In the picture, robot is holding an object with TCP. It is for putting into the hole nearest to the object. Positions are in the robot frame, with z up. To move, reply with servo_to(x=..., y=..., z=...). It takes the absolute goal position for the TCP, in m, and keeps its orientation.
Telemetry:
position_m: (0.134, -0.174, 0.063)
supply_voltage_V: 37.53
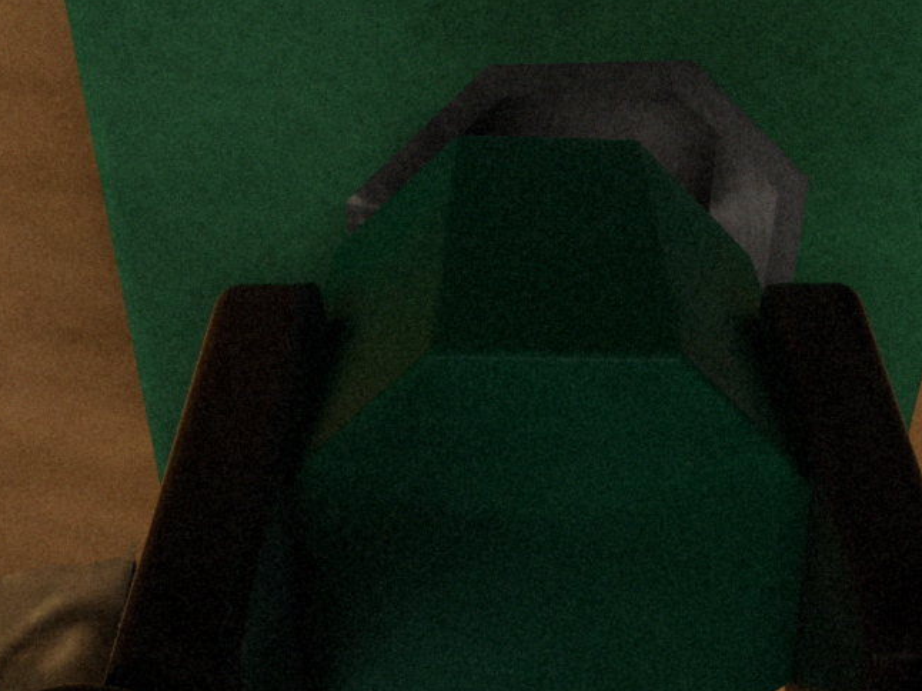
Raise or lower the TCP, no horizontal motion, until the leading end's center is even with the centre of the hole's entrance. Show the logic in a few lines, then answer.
Now at (0.134, -0.174, 0.063)
Move by (0.000, 0.000, -0.011)
x: 0.134 + 0.000 = 0.134
y: -0.174 + 0.000 = -0.174
z: 0.063 - 0.011 = 0.052
Final answer: servo_to(x=0.134, y=-0.174, z=0.052)
